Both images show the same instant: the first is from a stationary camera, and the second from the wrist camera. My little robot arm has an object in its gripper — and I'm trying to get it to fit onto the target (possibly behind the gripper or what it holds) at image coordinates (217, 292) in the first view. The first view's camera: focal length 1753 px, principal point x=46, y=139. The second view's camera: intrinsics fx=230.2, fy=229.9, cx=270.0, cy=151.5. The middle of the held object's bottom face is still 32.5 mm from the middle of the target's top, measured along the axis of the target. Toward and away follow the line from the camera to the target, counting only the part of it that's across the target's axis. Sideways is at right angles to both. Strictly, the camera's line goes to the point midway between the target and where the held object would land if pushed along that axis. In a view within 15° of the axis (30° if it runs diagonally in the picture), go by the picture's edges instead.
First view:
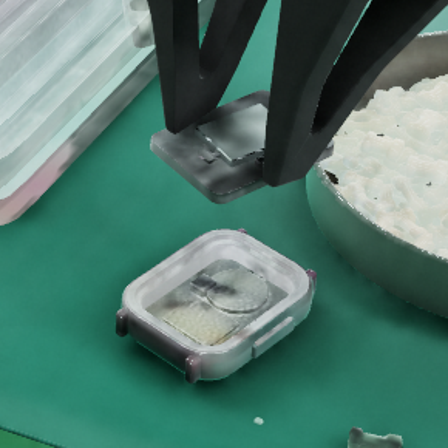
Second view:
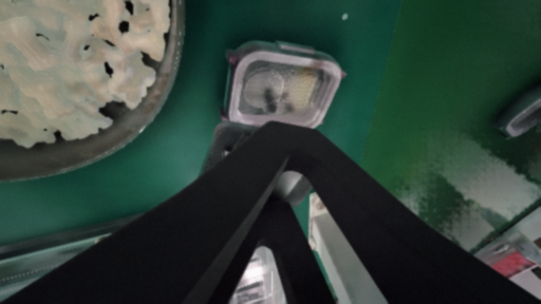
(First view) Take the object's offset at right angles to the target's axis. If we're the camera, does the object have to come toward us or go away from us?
toward us
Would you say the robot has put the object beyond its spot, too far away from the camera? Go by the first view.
Yes
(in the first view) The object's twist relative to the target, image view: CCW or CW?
CW
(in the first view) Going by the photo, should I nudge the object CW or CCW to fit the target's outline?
Nudge it 11° CCW.
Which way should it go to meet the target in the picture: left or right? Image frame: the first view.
Left
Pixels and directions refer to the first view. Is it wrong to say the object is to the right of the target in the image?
No
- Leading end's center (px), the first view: x=241, y=150
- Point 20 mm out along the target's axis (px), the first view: x=222, y=230
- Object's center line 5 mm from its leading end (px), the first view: x=243, y=134
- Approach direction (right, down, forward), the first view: [0.00, 0.81, 0.59]
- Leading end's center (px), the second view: x=265, y=169
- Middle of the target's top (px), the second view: x=284, y=96
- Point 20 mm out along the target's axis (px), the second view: x=302, y=125
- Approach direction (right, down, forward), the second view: [-0.28, -0.67, 0.69]
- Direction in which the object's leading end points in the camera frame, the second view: [-0.29, -0.66, 0.69]
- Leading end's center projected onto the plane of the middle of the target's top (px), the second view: x=244, y=111
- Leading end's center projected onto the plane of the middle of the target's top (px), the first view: x=233, y=250
